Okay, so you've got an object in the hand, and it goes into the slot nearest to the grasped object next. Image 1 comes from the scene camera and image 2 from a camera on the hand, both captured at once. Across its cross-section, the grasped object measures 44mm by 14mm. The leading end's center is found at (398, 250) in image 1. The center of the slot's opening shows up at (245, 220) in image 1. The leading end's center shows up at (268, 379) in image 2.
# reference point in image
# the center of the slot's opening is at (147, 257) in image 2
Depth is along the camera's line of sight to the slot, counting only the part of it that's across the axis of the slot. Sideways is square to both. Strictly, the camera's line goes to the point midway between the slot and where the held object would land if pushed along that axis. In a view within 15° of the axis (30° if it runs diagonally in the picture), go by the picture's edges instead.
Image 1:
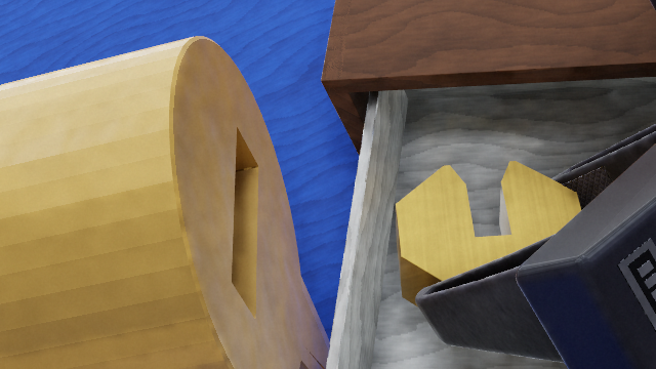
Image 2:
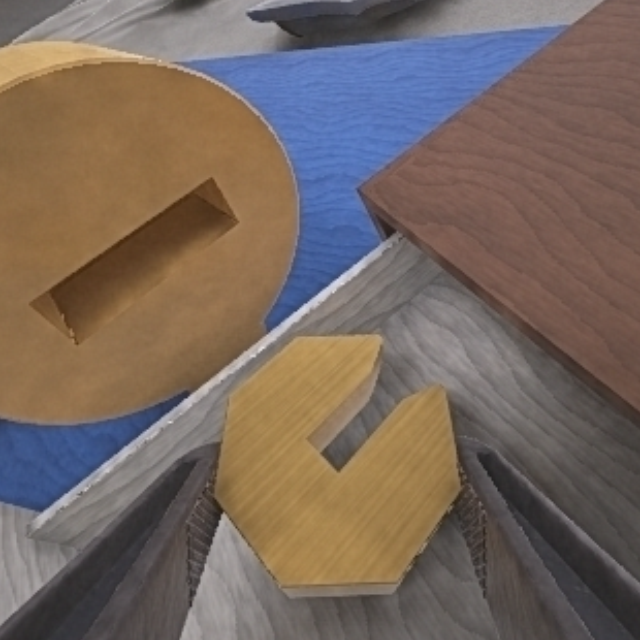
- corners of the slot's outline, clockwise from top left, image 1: (236, 126), (258, 166), (255, 319), (231, 282)
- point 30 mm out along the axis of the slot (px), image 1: (371, 193)
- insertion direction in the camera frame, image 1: [-0.95, 0.21, 0.21]
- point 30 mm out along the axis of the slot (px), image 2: (207, 319)
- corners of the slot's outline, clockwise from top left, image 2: (27, 303), (212, 176), (239, 222), (77, 346)
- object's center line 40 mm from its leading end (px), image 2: (410, 523)
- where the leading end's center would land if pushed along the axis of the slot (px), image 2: (207, 317)
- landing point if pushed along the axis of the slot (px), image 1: (281, 273)

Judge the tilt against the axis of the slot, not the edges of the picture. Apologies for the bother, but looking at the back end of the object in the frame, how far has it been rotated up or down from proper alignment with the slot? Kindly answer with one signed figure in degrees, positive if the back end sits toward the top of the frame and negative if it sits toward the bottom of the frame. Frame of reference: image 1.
-8°

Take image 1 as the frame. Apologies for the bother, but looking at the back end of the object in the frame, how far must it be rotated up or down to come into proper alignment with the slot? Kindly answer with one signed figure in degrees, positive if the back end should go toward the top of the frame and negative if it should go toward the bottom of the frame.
+8°

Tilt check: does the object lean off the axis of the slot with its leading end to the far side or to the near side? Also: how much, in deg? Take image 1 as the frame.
near side, 12°

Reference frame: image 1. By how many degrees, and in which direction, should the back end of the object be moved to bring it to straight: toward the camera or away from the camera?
12°, toward the camera

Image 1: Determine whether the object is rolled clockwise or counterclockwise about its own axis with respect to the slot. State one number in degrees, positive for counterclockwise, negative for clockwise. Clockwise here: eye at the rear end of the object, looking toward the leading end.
-8

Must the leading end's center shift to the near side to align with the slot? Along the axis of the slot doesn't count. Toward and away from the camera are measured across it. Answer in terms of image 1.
yes

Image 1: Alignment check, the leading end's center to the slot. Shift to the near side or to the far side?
near side

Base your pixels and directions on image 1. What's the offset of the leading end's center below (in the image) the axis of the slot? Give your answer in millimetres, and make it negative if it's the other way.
14

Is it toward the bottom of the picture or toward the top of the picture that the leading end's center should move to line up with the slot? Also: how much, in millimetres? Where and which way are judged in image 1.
up, 14 mm
